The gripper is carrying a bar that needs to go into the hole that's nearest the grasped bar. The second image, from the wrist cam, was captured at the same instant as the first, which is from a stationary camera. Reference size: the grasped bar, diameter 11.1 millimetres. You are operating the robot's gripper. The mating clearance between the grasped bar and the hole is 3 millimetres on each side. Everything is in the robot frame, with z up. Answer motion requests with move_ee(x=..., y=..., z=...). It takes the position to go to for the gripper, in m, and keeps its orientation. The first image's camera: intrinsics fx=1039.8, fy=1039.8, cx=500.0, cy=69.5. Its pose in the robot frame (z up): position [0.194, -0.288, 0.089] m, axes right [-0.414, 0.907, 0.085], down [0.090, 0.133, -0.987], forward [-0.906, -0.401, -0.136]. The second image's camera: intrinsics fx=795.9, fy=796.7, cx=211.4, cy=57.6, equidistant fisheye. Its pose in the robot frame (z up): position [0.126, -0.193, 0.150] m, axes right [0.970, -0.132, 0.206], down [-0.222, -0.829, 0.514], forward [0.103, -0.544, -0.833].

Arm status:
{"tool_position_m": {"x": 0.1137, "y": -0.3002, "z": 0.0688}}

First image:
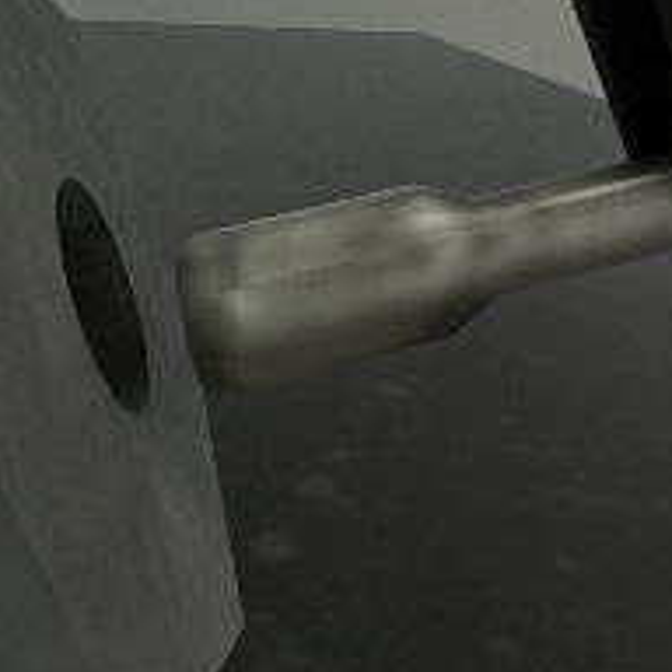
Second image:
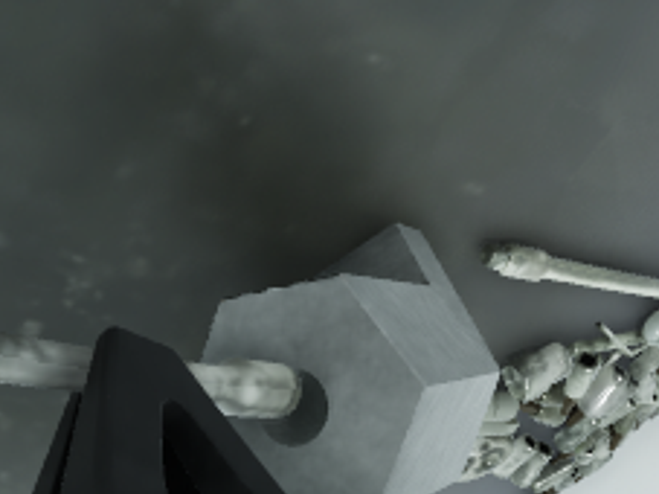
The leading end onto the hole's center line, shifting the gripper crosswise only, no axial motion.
move_ee(x=0.1124, y=-0.3026, z=0.0716)
